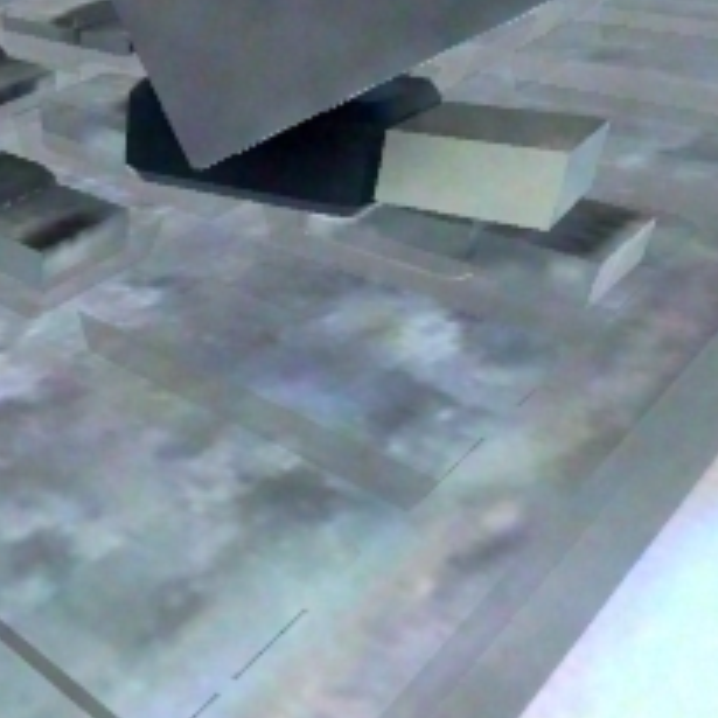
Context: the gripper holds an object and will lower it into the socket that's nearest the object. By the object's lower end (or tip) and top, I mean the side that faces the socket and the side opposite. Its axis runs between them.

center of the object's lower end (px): (337, 191)
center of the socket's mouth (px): (296, 324)
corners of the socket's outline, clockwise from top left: (61, 302), (204, 223), (571, 351), (437, 479)
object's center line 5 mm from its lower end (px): (349, 118)
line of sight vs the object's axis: 76 degrees
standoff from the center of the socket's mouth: 12.6 mm
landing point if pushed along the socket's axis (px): (317, 339)
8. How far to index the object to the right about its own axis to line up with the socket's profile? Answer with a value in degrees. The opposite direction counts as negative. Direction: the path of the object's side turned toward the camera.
-9
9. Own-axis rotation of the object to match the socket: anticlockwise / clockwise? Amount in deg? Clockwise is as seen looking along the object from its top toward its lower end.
9 degrees clockwise
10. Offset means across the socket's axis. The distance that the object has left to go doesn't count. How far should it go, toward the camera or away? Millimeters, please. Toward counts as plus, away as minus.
-2.0 mm
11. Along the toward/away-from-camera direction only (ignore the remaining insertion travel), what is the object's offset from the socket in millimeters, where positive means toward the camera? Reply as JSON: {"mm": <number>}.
{"mm": 2.0}
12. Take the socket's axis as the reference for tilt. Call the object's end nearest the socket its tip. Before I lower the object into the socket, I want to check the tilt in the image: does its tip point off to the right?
No
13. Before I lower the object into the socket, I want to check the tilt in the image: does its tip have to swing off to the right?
Yes
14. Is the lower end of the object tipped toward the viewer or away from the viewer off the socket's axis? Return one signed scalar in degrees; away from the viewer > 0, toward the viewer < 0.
-10
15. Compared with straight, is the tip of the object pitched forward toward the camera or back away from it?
The tip is pitched forward toward the camera.
